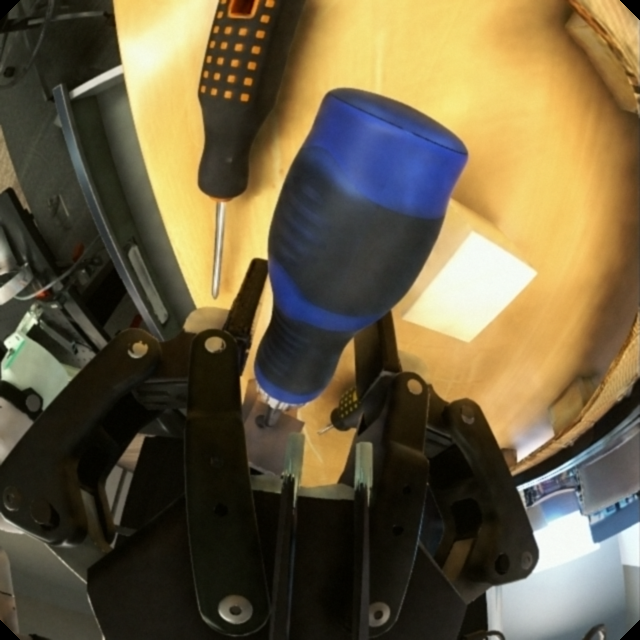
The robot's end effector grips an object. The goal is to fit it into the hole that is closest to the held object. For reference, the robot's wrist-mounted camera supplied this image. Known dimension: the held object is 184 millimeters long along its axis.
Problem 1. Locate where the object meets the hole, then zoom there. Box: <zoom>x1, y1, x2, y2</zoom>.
<zoom>220, 360, 320, 460</zoom>
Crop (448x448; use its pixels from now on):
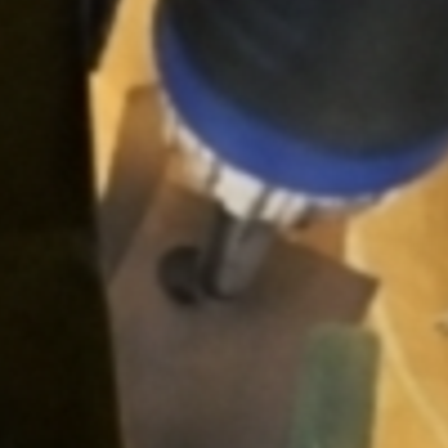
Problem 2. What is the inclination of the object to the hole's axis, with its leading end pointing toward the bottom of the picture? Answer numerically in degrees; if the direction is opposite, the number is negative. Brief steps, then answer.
Leading end at (222, 276)
50 mm back along its center line: (282, 141)
If it were straight, that would be at (259, 190)
The difference has a component of 51.3 px toward the top of the picture
At about 8.45 px/mm, that's 51.3 / 8.45 = 6.1 mm
Its back end leans asin(6.1 / 50) = 7° that way, so its leading end points toward the bottom of the picture
Answer: +7
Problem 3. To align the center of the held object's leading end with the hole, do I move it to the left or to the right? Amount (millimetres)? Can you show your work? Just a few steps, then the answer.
Leading end at (222, 276), hole at (187, 275)
Gap along the axis ≈ 0.7 mm
Pushed straight in, it lands at (221, 277)
Its miss has a component of 33.9 px to the right
Scale that way ≈ 6.83 px/mm
Offset = 33.9 / 6.83 = 5.0 mm
Answer: Left, 5.0 mm
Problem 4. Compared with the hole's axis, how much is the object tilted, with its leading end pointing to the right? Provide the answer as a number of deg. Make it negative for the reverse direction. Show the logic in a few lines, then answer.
Leading end at (222, 276)
50 mm back along its center line: (282, 141)
If it were straight, that would be at (259, 190)
The difference has a component of 20.4 px to the right
At about 8.85 px/mm, that's 20.4 / 8.85 = 2.3 mm
Its back end leans asin(2.3 / 50) = 3° that way, so its leading end points to the left
Answer: -3
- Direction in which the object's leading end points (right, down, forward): [-0.28, 0.60, 0.75]
